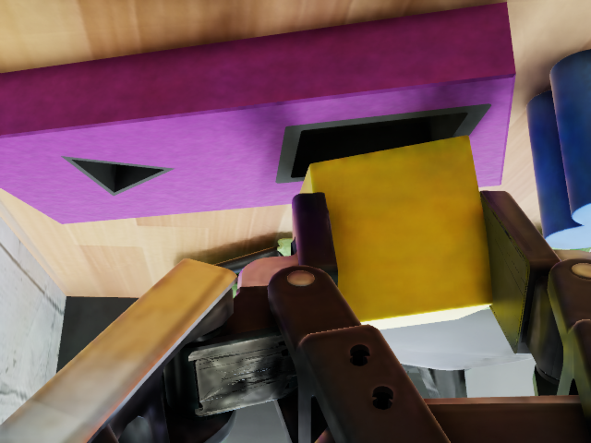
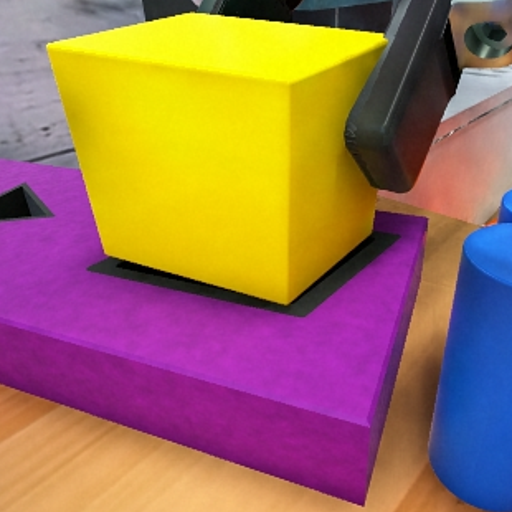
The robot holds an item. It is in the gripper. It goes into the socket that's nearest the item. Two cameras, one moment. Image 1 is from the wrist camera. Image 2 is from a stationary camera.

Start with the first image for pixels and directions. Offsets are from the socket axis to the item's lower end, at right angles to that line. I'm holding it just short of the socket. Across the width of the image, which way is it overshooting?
To the right.
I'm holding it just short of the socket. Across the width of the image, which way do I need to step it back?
To the left.
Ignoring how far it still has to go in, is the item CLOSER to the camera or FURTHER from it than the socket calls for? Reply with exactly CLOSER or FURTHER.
FURTHER
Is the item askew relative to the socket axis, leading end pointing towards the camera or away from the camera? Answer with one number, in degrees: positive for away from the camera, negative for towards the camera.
-5.3
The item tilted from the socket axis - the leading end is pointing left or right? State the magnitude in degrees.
5.5° left
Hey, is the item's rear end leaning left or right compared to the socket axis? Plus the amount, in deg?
5.5° right
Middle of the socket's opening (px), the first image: (370, 148)
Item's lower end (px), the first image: (375, 168)
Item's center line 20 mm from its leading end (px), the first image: (386, 242)
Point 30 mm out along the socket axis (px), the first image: (376, 259)
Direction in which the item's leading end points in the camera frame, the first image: [-0.11, -0.96, 0.25]
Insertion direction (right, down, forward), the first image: [-0.01, -0.94, 0.33]
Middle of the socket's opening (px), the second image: (249, 251)
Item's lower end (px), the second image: (243, 243)
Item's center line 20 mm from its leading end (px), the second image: (238, 156)
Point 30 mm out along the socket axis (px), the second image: (238, 114)
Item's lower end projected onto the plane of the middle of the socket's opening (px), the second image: (244, 260)
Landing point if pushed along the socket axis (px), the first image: (374, 154)
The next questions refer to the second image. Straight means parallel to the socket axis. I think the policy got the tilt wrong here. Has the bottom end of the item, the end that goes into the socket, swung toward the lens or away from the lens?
away
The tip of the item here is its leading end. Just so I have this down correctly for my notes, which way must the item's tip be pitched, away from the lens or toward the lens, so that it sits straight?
Toward
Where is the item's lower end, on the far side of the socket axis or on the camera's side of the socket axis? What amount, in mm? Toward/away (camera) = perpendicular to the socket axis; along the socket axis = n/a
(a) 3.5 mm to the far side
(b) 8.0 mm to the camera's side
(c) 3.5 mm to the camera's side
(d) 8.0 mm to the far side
c
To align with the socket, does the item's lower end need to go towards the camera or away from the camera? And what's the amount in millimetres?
3.5 mm away
